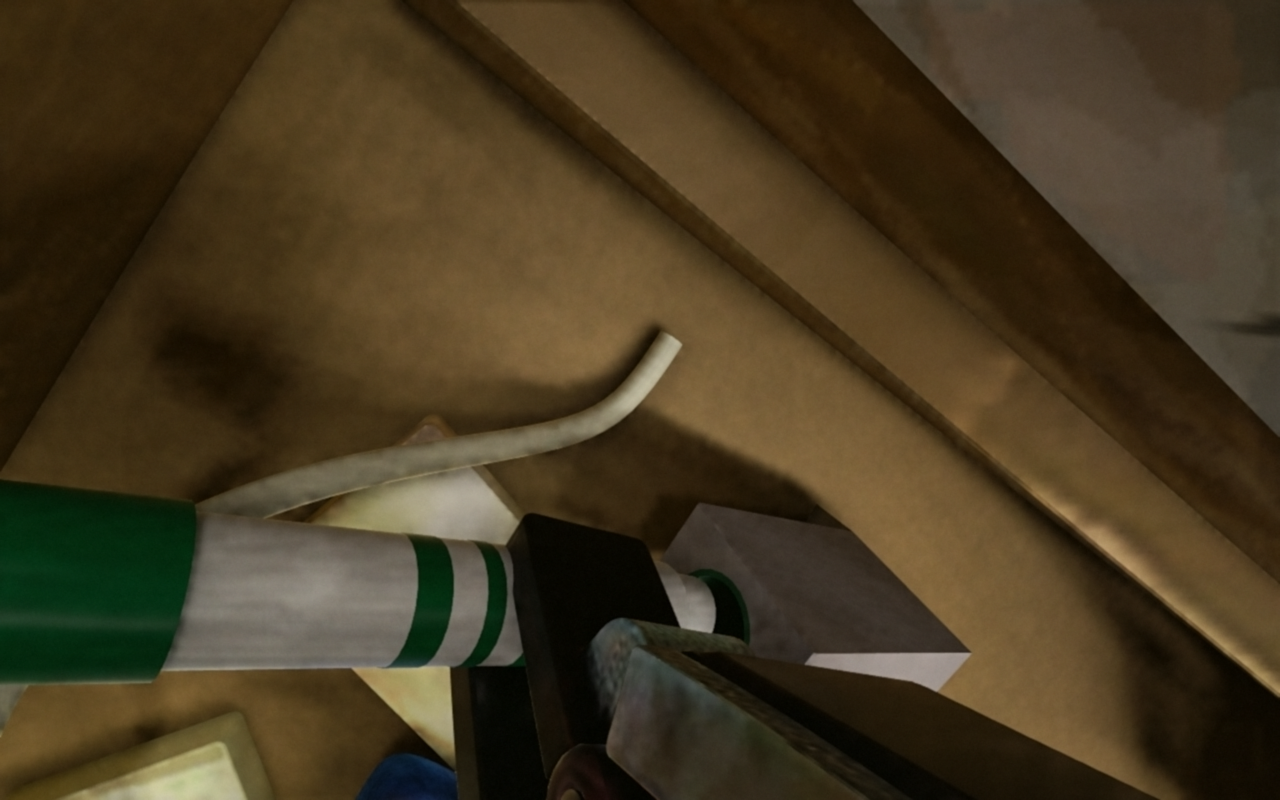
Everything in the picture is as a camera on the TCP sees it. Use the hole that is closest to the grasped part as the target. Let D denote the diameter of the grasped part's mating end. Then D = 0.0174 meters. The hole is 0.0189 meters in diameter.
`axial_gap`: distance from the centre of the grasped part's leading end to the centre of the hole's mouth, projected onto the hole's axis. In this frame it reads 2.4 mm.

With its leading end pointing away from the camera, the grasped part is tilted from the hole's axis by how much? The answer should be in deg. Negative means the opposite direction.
0
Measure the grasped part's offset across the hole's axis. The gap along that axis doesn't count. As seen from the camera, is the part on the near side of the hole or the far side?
far
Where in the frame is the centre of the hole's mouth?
[704, 629]
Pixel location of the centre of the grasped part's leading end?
[689, 612]
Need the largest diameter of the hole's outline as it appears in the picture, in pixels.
109
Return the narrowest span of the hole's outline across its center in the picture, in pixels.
76
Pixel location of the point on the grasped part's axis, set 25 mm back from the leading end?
[580, 607]
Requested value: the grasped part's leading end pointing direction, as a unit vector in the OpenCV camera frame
[0.75, 0.22, 0.63]
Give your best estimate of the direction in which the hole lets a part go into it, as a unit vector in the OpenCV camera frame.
[0.75, 0.22, 0.63]
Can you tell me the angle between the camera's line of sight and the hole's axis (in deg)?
43
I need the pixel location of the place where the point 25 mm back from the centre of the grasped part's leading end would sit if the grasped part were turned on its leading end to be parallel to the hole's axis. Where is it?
[580, 607]
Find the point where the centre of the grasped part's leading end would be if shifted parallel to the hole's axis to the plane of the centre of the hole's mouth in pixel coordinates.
[698, 613]
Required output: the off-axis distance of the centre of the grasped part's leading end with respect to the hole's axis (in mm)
3.2
